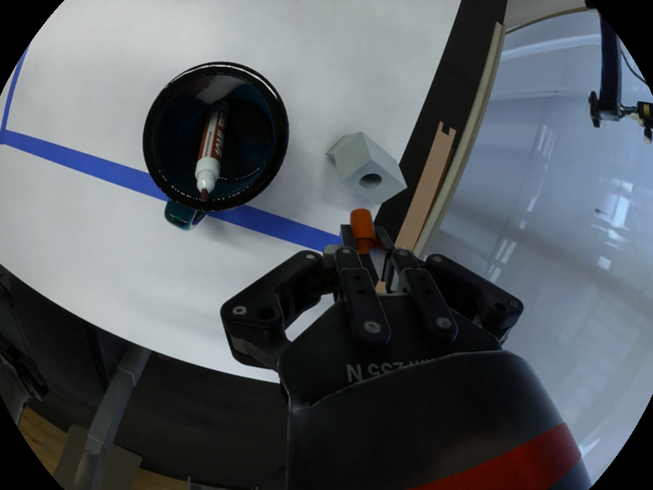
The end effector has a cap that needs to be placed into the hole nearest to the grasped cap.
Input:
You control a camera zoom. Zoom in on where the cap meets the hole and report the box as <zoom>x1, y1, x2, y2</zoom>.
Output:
<zoom>280, 150, 410, 280</zoom>
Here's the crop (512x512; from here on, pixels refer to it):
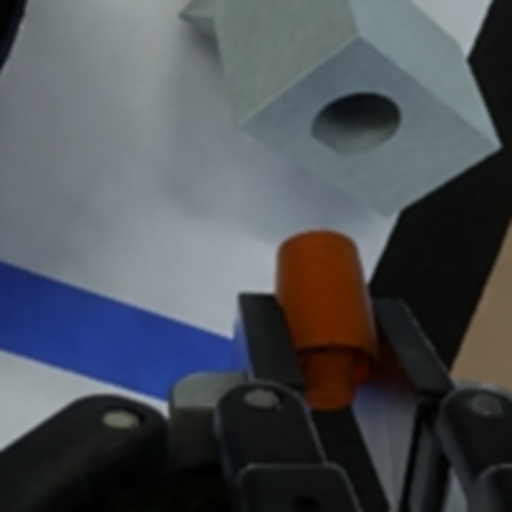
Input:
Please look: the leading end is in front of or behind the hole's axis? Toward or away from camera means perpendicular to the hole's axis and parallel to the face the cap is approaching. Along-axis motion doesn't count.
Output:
In front
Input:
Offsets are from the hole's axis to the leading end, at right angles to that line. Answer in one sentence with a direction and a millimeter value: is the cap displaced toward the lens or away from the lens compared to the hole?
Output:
It is displaced 7.4 mm toward the lens.
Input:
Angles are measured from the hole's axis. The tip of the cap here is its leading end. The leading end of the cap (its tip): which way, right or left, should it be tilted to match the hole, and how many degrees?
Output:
Left, 6°
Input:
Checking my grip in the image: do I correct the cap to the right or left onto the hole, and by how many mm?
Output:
Right, 13.2 mm
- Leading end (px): (317, 253)
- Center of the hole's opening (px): (356, 124)
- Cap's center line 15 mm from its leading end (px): (323, 327)
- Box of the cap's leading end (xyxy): [275, 229, 359, 276]
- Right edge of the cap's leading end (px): (359, 247)
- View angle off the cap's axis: 57°
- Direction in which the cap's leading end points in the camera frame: [0.00, -0.89, 0.45]
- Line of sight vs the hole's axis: 50°
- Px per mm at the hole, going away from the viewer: 3.2
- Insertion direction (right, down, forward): [-0.11, -0.88, 0.47]
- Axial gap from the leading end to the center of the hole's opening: 33.2 mm
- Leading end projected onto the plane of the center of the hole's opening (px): (286, 117)
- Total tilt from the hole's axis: 6°
